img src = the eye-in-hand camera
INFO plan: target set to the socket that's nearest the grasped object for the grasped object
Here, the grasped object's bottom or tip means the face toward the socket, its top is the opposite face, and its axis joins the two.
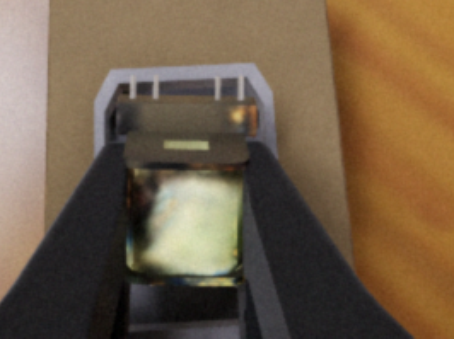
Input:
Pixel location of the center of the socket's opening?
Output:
(187, 197)
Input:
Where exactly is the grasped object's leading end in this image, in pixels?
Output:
(185, 175)
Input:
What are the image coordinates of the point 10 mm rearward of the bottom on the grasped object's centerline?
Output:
(185, 207)
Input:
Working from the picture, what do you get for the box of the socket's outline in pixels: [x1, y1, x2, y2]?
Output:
[104, 76, 280, 333]
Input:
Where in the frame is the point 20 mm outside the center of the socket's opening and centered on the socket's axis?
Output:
(187, 192)
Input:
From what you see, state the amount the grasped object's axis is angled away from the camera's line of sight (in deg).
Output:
20
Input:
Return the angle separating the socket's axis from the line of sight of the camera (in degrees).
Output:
2
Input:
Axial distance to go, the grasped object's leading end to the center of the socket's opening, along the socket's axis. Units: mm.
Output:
Unclear from nearly end-on: probably 3 to 17 mm. A side view would settle it.
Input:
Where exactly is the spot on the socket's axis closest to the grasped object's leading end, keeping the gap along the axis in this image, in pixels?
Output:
(187, 195)
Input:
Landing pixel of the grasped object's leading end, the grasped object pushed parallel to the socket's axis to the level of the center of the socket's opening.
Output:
(185, 178)
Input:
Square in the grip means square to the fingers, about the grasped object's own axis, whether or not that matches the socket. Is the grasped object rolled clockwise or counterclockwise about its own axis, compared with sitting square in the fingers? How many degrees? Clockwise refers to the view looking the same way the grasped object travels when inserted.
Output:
1 degree clockwise
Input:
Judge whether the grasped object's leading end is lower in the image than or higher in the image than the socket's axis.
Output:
higher
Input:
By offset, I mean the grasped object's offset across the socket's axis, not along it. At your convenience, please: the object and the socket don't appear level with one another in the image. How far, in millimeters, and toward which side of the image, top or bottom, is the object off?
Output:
Toward the top, 2.4 mm
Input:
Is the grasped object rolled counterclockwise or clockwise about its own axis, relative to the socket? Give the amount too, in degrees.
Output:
4 degrees clockwise
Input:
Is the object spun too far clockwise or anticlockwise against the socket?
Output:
clockwise
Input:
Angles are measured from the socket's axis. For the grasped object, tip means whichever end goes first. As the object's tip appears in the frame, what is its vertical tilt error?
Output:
Tip tilted up
